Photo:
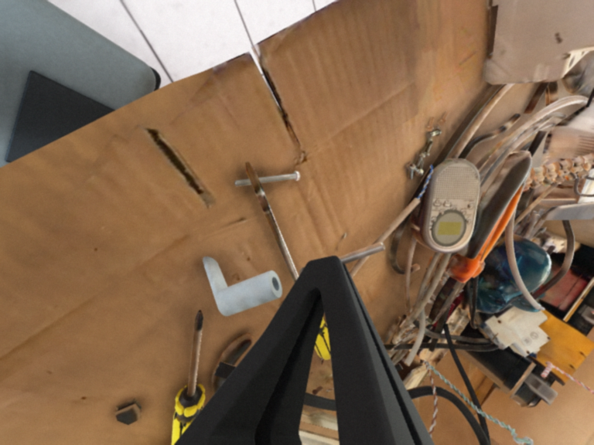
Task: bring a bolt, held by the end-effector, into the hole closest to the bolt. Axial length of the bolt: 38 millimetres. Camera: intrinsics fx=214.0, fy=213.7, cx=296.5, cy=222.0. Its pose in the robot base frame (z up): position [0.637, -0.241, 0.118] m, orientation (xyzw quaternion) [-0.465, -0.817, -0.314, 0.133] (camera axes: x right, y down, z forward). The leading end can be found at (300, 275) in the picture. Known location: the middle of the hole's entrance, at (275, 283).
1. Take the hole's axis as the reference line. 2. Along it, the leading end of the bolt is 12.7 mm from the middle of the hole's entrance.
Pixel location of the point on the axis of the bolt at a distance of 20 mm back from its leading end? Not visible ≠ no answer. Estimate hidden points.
(341, 260)

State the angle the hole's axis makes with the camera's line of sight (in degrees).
67.3

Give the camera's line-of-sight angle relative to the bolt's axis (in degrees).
60.8

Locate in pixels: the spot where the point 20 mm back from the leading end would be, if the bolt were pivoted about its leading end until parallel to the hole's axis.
(343, 259)

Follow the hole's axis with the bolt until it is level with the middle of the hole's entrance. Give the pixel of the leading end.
(275, 284)

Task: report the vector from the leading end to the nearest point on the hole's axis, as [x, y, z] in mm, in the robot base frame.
[-0.2, -0.1, -0.3]

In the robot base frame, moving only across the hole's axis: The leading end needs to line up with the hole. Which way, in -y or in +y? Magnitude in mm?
0.1 mm -y

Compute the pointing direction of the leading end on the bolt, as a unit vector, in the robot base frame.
[0.81, -0.13, -0.57]

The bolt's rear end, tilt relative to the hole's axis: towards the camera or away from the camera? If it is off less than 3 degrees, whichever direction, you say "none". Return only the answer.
Towards

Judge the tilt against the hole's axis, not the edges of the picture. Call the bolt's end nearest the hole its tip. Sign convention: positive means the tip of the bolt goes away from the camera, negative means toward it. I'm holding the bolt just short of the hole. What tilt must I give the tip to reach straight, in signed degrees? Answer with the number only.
-13.3
